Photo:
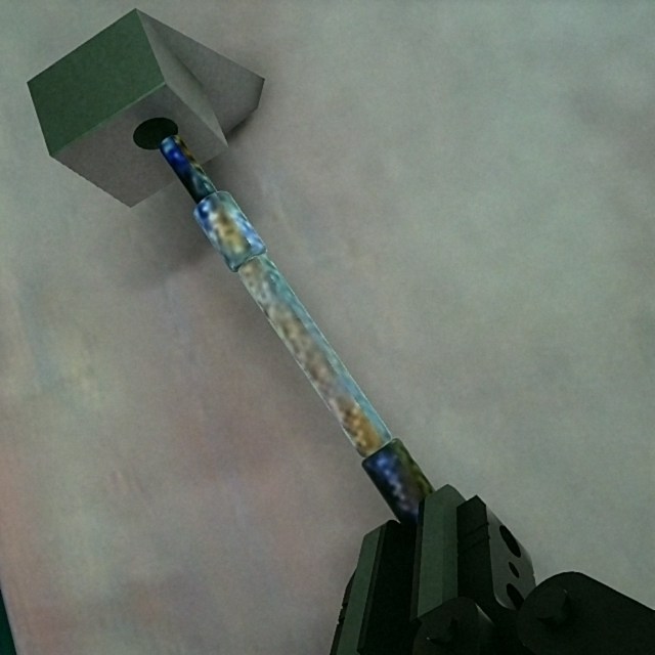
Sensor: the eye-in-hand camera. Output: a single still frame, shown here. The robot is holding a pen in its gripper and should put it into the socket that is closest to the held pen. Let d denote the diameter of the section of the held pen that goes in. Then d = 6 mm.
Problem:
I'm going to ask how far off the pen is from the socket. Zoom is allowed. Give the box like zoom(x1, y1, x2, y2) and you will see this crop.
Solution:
zoom(90, 80, 260, 250)
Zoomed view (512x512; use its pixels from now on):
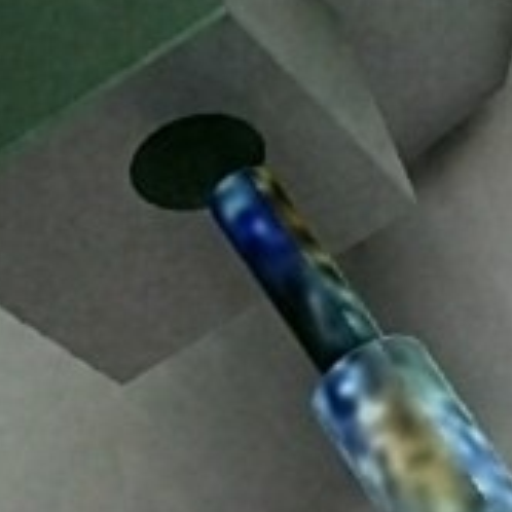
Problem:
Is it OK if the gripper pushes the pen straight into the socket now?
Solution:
Not yet. Swing the pen's tail end 11.9° left and 9.3° toward the camera, pivoting on its leading end. Move the pen 2 mm left and 3 mm toward the camera. Then slide it straight in.
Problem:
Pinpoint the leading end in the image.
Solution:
(236, 186)
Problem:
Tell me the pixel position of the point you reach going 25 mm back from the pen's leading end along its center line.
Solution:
(400, 427)
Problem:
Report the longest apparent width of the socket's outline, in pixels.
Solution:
140 px
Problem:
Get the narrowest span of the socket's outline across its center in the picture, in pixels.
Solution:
94 px
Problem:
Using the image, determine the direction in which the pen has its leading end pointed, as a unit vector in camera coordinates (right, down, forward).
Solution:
[-0.56, -0.81, 0.15]
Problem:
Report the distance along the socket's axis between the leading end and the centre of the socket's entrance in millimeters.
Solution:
1 mm
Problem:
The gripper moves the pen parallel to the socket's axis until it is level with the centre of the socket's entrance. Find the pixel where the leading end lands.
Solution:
(231, 175)
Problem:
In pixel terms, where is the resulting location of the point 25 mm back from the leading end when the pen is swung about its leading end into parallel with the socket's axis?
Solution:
(333, 433)
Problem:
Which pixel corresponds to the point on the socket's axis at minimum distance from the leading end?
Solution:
(202, 174)
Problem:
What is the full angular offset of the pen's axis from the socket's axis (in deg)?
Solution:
15.1°
